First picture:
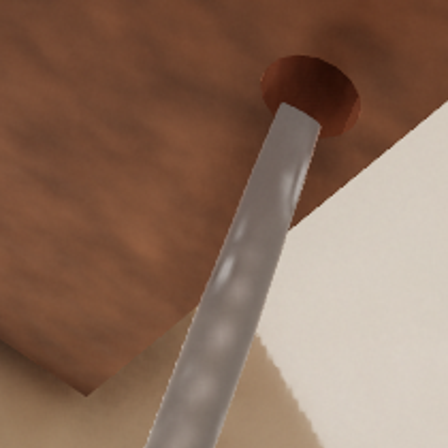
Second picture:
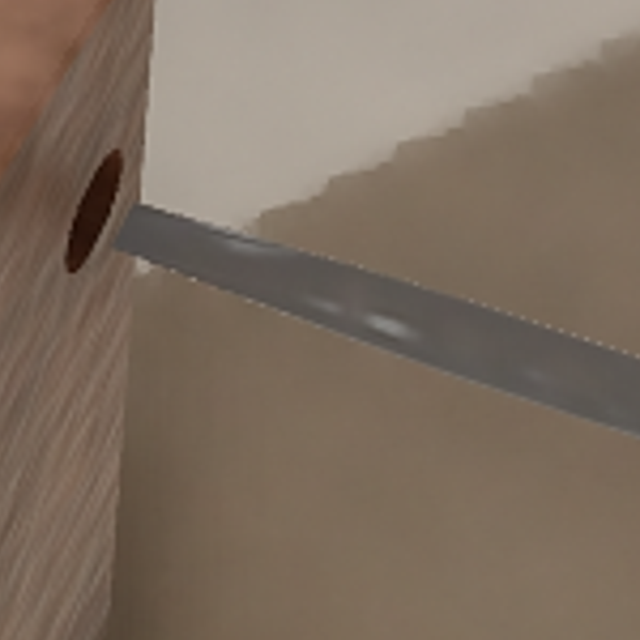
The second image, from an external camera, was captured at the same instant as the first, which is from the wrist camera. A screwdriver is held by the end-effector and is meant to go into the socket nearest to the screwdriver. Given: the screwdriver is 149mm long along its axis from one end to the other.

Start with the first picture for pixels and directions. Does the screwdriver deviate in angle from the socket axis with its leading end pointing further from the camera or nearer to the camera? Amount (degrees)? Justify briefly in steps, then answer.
Leading end at [301, 114]
30 mm back along its center line: [197, 397]
If it were straight, that would be at [179, 387]
The difference has a component of 1.8 px further from the camera
At about 7.36 px/mm, that's 1.8 / 7.36 = 0.2 mm
Its rear end leans asin(0.2 / 30) = 0° that way
So: 0°
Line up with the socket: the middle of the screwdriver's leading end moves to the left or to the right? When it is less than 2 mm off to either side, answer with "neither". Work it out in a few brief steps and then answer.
Leading end at [301, 114], socket at [310, 97]
Gap along the axis ≈ 2.2 mm
Pushed straight in, it lands at [309, 96]
Its miss has a component of 1.4 px to the left
Scale that way ≈ 11.78 px/mm
Offset = 1.4 / 11.78 = 0.1 mm
So: neither
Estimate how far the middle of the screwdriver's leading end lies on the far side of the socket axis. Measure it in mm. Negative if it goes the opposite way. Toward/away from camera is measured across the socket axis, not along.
0.0
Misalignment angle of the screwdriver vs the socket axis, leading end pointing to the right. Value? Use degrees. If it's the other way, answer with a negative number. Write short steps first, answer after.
Leading end at [301, 114]
30 mm back along its center line: [197, 397]
If it were straight, that would be at [179, 387]
The difference has a component of 21.1 px to the right
At about 12.88 px/mm, that's 21.1 / 12.88 = 1.6 mm
Its rear end leans asin(1.6 / 30) = 3° that way, so its leading end points to the left
So: -3
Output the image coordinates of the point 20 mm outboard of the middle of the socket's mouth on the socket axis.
[232, 271]
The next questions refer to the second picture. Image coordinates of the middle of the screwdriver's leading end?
[123, 224]
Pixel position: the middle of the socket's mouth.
[94, 211]
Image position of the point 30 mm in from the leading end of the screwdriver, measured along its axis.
[549, 368]
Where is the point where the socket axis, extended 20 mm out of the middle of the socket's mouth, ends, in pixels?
[370, 320]
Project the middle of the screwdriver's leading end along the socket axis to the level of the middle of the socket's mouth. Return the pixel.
[93, 212]
